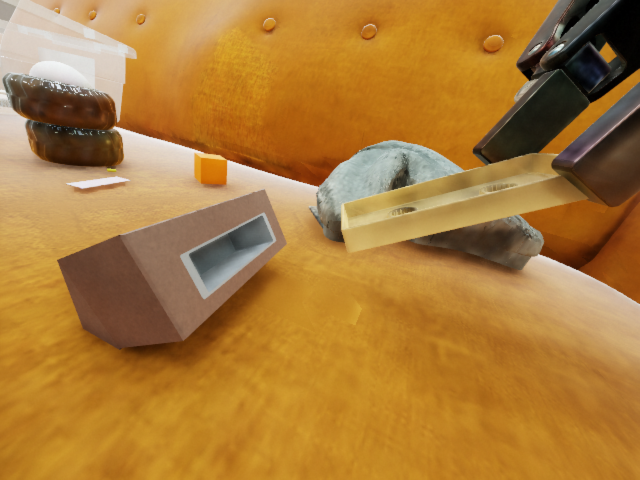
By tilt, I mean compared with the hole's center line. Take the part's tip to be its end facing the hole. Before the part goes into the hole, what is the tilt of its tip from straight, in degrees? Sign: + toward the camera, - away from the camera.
+10°

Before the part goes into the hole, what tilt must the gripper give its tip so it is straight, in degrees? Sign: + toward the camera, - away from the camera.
-10°

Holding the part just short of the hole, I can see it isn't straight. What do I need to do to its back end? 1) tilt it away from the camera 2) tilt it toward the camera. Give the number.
2

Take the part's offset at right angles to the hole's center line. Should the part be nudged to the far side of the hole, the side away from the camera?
No

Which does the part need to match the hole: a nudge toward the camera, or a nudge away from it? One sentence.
It needs a nudge toward the camera.

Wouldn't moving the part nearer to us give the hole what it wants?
Yes
